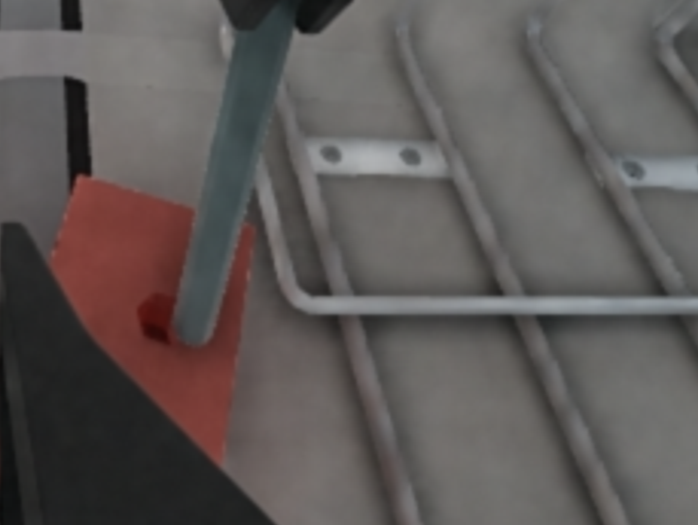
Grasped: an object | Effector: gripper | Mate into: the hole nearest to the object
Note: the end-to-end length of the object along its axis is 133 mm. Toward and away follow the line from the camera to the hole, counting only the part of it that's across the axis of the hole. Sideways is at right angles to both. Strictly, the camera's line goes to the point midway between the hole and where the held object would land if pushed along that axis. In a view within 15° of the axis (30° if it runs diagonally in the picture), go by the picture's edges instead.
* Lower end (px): (191,330)
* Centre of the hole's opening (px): (162,318)
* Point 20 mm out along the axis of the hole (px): (180,279)
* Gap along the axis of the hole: 3.5 mm
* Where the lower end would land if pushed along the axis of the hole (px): (188,336)
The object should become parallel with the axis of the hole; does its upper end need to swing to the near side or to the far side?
Near side
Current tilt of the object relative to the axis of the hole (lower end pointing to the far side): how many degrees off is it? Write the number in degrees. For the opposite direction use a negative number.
-13.4
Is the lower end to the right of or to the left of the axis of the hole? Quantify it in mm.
6.5 mm right
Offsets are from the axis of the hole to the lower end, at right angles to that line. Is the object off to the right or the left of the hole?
It's off to the right.
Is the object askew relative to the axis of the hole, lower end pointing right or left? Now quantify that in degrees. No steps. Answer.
8.9 degrees right
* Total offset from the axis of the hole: 6.6 mm
